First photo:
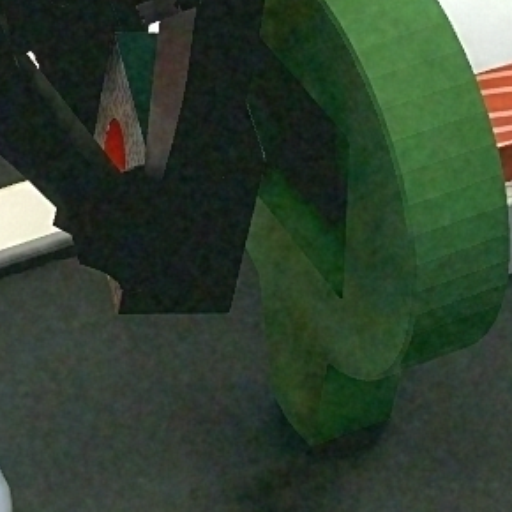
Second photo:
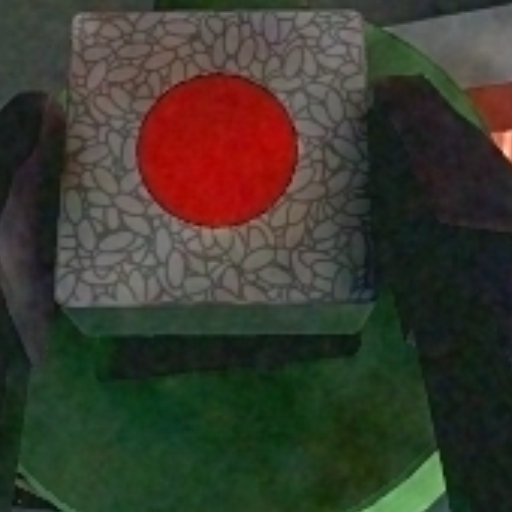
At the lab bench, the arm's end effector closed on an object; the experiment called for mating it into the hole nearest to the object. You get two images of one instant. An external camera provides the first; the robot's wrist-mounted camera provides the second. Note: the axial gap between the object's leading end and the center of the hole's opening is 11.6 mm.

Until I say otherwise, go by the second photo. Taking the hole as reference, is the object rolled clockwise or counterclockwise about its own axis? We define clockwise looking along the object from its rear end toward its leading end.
Clockwise
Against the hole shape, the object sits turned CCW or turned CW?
CW
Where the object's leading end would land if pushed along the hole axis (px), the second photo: [245, 231]
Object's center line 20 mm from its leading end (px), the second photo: [217, 149]
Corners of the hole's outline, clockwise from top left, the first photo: [246, 21], [349, 139], [342, 302], [245, 180]
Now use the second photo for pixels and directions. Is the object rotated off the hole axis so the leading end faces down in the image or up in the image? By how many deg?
Up, 10°
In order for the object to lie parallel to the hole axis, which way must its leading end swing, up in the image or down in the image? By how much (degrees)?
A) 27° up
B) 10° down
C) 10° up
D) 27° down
B
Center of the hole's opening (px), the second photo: [222, 239]
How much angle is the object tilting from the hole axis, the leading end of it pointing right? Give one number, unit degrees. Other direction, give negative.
-15
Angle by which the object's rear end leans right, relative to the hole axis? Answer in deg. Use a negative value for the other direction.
15
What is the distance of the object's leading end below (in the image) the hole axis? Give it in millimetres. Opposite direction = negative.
-0.7
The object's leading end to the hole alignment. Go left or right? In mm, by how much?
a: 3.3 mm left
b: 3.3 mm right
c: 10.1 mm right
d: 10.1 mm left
a
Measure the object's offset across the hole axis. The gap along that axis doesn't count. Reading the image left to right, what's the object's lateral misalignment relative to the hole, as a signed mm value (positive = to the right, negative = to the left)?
+3.3 mm
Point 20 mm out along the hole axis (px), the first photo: [192, 194]
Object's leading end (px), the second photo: [221, 197]
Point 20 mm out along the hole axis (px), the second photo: [177, 177]
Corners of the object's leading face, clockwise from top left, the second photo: [93, 73], [349, 71], [363, 334], [79, 336]
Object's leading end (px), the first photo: [227, 172]
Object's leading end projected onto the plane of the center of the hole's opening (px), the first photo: [285, 153]
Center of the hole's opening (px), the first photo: [294, 161]
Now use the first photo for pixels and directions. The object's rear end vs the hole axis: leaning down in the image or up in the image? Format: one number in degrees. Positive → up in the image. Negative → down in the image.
18
